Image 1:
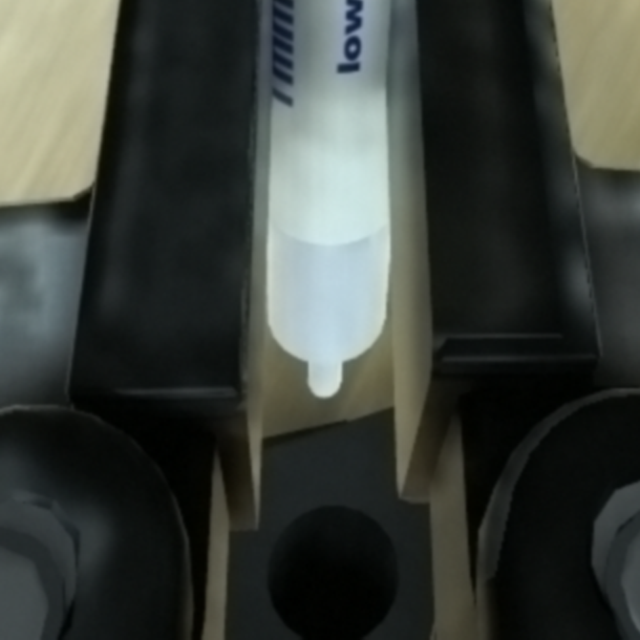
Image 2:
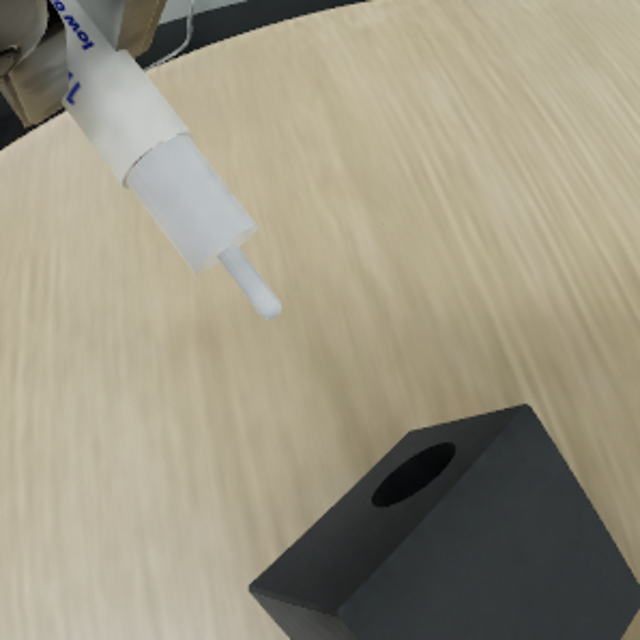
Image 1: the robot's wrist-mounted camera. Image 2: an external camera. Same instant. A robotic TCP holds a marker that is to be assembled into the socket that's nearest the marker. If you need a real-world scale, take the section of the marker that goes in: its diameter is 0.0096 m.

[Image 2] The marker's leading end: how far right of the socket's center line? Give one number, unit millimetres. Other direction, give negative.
-2

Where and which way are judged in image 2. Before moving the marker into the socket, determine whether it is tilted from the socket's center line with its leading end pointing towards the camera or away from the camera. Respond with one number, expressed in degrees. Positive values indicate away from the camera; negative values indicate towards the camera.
-1

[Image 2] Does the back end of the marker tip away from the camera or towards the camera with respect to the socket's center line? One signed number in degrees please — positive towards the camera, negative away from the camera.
-1

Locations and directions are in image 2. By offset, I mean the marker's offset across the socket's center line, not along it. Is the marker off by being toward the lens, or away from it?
Away from the lens, 2 mm.

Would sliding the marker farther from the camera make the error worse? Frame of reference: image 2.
Yes

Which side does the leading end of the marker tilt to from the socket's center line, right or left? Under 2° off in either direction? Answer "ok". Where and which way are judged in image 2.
ok
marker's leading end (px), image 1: [324, 389]
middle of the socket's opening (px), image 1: [333, 572]
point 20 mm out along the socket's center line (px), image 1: [341, 454]
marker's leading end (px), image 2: [277, 317]
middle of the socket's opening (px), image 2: [413, 474]
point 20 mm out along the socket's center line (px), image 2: [318, 344]
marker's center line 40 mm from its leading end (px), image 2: [95, 78]
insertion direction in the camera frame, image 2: [0.59, 0.80, 0.12]
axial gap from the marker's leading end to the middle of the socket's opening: 26 mm
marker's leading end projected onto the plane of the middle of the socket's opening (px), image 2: [396, 479]
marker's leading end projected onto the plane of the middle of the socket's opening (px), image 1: [316, 544]

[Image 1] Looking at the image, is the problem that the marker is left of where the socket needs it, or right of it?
It's left of it.

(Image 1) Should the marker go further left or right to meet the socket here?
right
